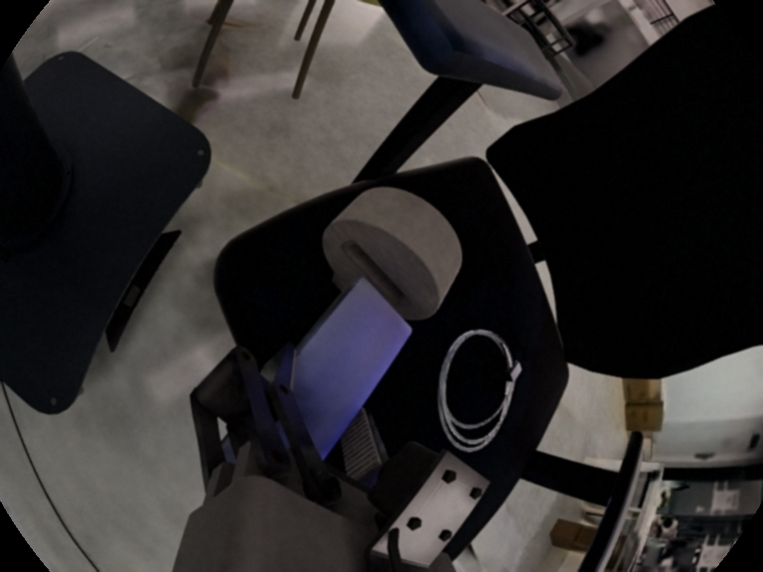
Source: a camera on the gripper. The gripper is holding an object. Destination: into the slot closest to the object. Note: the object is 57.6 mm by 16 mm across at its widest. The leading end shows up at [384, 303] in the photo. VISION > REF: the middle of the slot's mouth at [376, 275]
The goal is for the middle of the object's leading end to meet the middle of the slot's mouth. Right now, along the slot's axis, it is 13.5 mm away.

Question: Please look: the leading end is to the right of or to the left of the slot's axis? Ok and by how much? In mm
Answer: right, 16.6 mm

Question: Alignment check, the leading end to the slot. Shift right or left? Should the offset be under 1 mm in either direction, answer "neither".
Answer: left

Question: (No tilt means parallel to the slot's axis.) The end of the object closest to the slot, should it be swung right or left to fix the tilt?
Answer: It should be swung left.

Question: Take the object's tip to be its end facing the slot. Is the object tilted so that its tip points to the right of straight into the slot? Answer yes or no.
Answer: yes

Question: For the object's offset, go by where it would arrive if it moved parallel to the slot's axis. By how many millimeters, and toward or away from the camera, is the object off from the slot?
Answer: 2.7 mm away from the camera.

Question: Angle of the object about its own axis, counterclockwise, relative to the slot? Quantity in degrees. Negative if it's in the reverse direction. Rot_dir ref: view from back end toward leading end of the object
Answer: 0
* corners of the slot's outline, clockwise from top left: [342, 249], [354, 242], [410, 302], [395, 304]
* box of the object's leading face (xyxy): [354, 274, 414, 329]
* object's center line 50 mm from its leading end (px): [343, 359]
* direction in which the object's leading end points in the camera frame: [0.54, -0.69, 0.48]
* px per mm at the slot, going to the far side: 0.7
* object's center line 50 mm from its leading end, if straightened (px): [345, 360]
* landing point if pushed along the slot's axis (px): [394, 290]
